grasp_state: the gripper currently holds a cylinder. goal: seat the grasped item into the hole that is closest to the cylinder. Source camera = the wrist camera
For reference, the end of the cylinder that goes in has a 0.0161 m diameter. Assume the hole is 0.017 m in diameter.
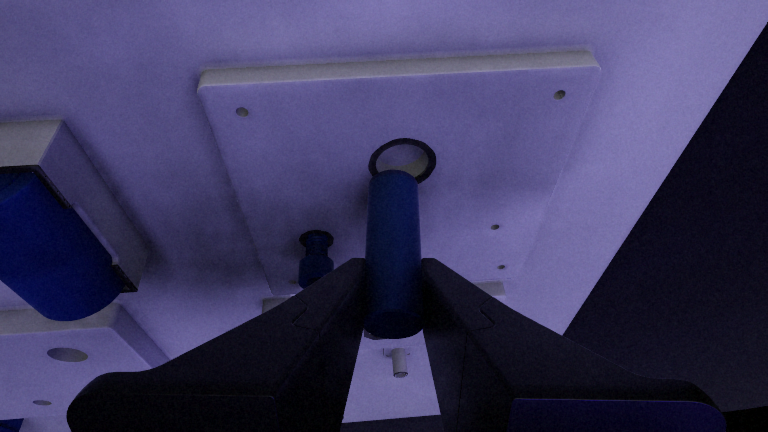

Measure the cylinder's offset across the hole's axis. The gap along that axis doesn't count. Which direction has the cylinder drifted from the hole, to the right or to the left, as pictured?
It has drifted to the left.
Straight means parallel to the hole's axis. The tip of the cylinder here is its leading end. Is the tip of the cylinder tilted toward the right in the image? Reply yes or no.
yes
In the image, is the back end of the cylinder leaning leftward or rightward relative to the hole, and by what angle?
Leftward, 5.4°
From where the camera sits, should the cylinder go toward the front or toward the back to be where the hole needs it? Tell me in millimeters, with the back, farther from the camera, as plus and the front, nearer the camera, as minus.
-5 mm
